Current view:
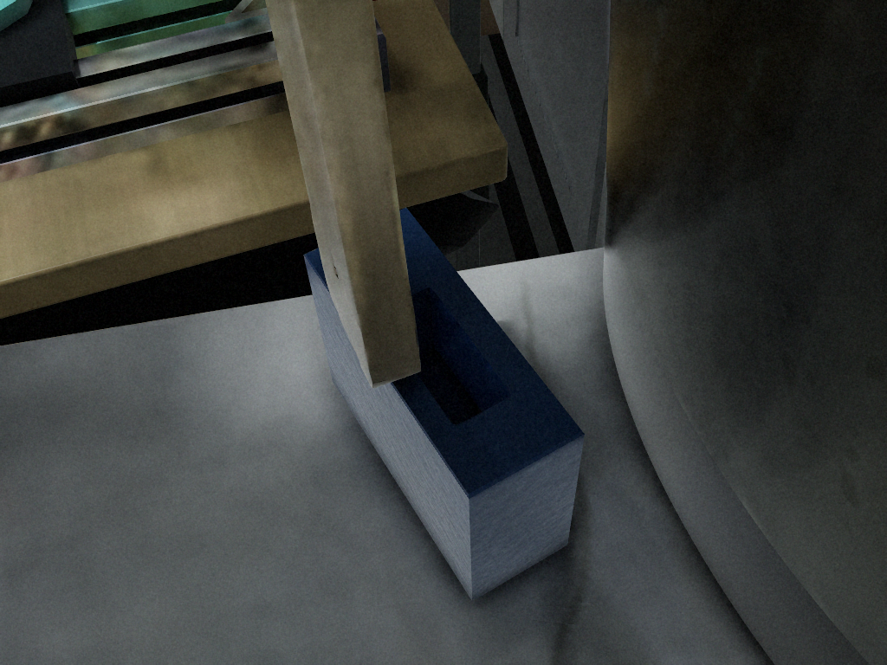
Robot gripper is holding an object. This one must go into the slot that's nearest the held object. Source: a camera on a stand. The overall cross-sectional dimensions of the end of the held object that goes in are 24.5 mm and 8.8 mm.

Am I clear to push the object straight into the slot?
No. Turn the object 8.6° anticlockwise, as seen from its top. Shift the object 11 mm to the right and 3 mm nearer to the camera. Then guide it straight in.
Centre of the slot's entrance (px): [441, 353]
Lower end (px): [373, 335]
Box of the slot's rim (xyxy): [374, 286, 513, 426]
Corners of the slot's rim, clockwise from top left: [374, 313], [430, 286], [513, 395], [454, 426]
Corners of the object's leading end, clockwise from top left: [329, 295], [375, 280], [421, 376], [372, 394]
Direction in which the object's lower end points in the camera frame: [0.03, 0.59, 0.81]
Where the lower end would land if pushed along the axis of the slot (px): [375, 346]
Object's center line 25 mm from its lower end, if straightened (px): [358, 237]
